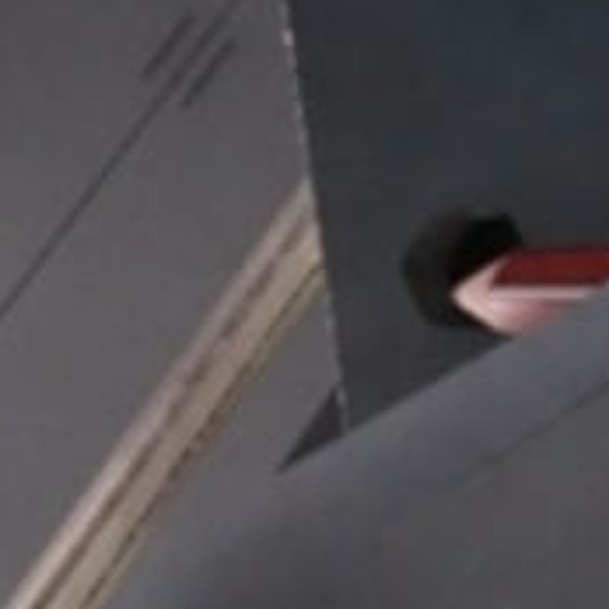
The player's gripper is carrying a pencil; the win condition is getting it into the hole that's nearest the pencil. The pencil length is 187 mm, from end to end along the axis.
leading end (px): (453, 294)
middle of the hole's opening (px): (466, 266)
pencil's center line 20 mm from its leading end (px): (536, 293)
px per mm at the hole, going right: 11.5
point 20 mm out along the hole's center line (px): (431, 263)
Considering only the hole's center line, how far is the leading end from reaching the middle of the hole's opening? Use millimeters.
Hard to tell from nearly end-on: roughly 0 to 16 mm. A side view would settle it.
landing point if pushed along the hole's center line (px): (467, 293)
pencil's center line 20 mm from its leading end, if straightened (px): (415, 294)
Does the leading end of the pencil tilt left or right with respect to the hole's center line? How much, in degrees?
left, 26 deg
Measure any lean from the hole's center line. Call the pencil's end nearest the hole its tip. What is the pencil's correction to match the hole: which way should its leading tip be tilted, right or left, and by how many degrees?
Right, 26 degrees
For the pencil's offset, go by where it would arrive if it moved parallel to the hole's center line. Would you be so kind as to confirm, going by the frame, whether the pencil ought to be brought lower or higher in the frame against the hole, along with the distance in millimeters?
Higher, 2.3 mm
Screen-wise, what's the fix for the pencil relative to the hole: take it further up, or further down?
Take it further up on the screen.
